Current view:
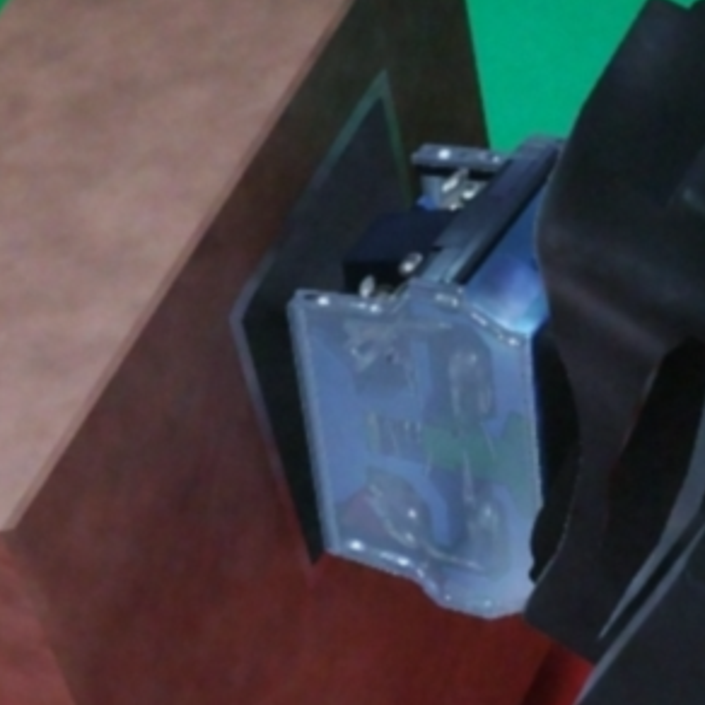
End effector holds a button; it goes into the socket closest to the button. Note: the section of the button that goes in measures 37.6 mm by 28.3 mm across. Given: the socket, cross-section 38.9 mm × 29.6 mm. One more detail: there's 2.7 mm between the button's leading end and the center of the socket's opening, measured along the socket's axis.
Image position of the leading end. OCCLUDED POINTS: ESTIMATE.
(372,347)

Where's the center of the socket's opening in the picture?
(345,338)

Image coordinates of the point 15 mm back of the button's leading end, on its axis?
(513,377)

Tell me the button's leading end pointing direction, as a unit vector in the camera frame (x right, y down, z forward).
[-0.86, -0.22, 0.45]

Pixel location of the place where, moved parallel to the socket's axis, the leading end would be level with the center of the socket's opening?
(347,341)

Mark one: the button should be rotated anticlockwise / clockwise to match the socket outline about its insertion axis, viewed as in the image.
anticlockwise

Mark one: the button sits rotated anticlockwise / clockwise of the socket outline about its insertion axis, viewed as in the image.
clockwise

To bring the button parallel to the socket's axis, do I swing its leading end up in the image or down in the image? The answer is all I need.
up

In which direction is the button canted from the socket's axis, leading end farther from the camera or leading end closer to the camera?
farther

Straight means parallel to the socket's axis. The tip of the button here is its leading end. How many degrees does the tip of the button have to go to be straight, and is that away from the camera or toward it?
2°, toward the camera
